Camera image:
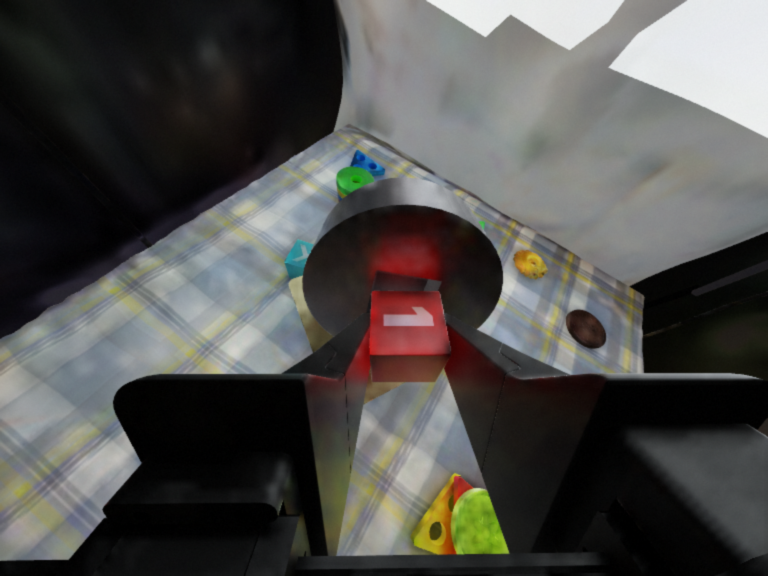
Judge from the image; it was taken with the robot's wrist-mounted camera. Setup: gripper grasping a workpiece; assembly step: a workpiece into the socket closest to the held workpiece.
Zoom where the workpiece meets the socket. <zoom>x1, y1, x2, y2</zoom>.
<zoom>360, 240, 510, 390</zoom>
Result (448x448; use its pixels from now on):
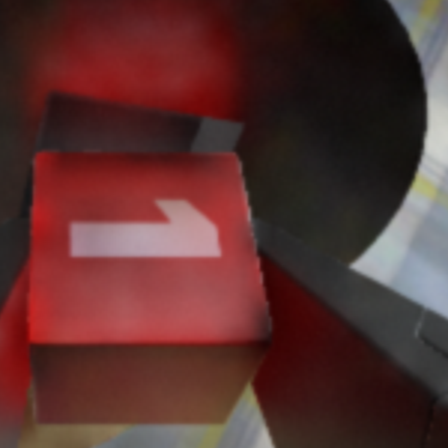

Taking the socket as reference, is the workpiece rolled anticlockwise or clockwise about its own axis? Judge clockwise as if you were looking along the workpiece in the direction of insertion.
anticlockwise

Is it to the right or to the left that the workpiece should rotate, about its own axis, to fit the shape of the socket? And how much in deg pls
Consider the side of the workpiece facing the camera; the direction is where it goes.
11 degrees right

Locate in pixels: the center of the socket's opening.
[122, 181]

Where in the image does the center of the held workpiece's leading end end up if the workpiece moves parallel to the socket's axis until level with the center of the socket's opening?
[127, 192]

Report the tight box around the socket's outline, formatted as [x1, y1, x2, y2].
[15, 89, 245, 256]

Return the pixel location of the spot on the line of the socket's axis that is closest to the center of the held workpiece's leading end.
[123, 196]

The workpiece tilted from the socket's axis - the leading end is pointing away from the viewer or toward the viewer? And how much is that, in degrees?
11 degrees toward

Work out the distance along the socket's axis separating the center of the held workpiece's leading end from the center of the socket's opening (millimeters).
3.5

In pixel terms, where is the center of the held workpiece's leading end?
[128, 208]

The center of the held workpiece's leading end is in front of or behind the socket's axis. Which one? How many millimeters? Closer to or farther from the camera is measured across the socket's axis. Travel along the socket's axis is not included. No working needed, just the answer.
2.7 mm behind

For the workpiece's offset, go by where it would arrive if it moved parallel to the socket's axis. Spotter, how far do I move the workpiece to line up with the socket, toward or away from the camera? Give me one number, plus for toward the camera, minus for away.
+2.7 mm

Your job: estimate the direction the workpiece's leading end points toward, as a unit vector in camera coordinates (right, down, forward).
[-0.01, -0.78, 0.63]

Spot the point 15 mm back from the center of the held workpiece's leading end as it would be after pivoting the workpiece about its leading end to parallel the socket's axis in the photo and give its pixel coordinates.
[133, 283]

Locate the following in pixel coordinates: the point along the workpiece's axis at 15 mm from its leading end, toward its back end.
[134, 293]
